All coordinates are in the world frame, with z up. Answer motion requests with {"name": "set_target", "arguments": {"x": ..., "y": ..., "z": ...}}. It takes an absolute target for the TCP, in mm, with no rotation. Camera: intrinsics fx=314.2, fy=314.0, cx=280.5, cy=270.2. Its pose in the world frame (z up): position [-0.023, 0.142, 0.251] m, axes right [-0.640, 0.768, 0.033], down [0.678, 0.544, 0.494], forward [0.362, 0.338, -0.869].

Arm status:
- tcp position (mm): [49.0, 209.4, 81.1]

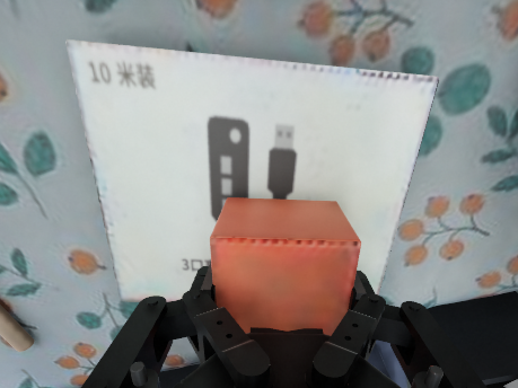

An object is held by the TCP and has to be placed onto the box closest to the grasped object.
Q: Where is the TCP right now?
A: [49.0, 209.4, 81.1]

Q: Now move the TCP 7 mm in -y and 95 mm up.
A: {"name": "set_target", "arguments": {"x": 49.0, "y": 202.4, "z": 176.1}}
